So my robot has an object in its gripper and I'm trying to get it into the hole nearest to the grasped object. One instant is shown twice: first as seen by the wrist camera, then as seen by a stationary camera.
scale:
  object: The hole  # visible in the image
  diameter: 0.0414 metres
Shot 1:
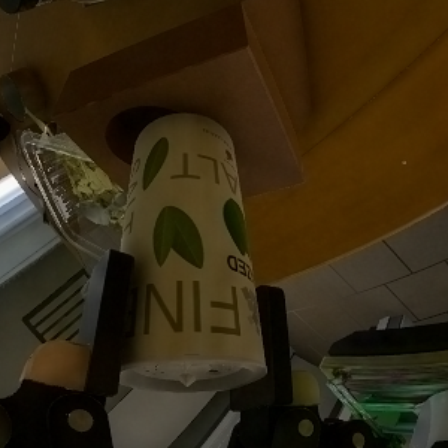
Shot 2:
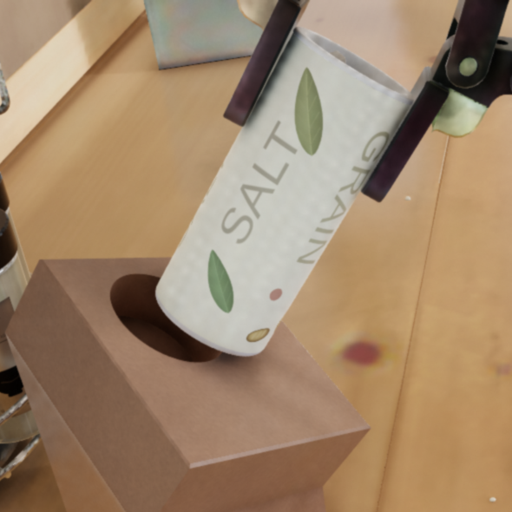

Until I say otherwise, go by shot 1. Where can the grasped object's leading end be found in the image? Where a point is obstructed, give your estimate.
[184, 150]

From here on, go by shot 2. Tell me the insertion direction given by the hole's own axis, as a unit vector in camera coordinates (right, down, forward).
[-0.47, 0.66, 0.59]

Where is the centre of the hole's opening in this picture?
[168, 316]

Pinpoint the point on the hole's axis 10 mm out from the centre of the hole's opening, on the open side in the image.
[182, 293]

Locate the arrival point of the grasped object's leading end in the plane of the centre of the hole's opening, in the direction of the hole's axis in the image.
[203, 328]

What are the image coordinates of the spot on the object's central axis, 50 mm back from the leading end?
[284, 188]

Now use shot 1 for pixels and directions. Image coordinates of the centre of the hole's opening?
[153, 141]

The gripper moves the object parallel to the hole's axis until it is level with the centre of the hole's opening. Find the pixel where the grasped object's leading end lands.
[184, 144]

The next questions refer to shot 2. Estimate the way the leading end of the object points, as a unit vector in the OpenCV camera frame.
[-0.47, 0.76, 0.45]

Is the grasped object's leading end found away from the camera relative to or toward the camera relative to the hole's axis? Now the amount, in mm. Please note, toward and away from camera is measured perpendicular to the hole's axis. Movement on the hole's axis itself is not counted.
away, 5 mm

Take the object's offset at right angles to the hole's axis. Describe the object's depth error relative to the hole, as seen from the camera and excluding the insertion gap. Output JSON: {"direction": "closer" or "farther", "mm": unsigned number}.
{"direction": "farther", "mm": 5}

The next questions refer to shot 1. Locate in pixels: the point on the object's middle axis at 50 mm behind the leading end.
[184, 253]

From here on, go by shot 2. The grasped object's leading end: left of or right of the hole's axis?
right

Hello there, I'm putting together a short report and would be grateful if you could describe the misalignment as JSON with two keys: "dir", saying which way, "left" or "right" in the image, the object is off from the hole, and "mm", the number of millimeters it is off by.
{"dir": "right", "mm": 12}

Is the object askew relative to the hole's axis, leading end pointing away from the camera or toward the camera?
toward

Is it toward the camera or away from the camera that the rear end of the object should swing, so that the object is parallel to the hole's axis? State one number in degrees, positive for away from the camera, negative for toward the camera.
-9.4

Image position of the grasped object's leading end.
[208, 321]

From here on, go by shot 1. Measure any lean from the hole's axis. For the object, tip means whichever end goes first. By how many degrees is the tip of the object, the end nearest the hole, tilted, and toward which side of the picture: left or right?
1.8° to the left

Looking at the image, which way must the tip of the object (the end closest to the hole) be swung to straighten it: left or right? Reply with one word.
right
